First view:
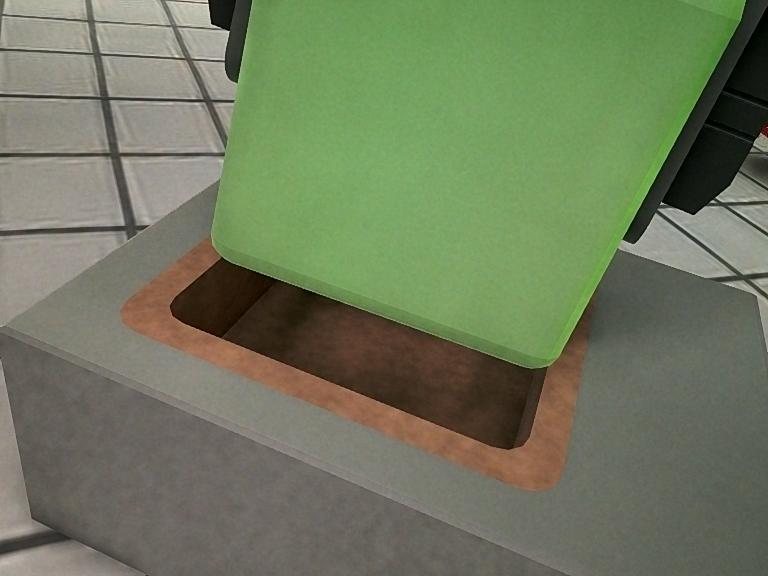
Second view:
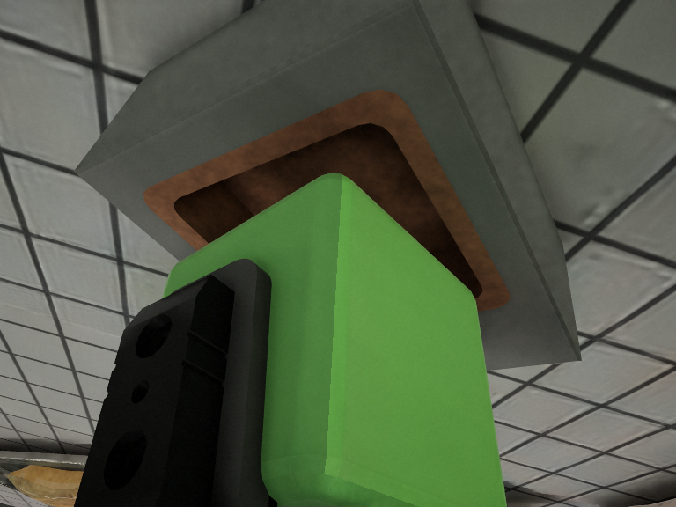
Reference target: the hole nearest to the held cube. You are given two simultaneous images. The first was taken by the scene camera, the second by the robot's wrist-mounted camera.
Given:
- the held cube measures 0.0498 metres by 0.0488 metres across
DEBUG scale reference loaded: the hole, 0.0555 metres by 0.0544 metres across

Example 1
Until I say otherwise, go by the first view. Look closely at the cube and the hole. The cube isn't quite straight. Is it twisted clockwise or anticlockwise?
anticlockwise
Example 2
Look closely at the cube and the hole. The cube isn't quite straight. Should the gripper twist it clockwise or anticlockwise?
clockwise
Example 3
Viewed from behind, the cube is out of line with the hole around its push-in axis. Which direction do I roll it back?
Clockwise
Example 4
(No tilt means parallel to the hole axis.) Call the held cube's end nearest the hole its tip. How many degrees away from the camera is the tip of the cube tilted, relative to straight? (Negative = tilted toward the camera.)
-4°
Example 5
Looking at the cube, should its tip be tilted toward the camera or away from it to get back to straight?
away
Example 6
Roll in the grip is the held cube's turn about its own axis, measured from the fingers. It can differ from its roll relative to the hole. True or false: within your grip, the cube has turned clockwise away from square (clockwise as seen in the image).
False
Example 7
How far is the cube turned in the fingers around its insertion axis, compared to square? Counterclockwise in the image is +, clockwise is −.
8°
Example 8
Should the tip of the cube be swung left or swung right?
It should be swung right.
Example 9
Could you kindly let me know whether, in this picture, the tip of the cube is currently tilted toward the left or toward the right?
The tip is tilted toward the left.
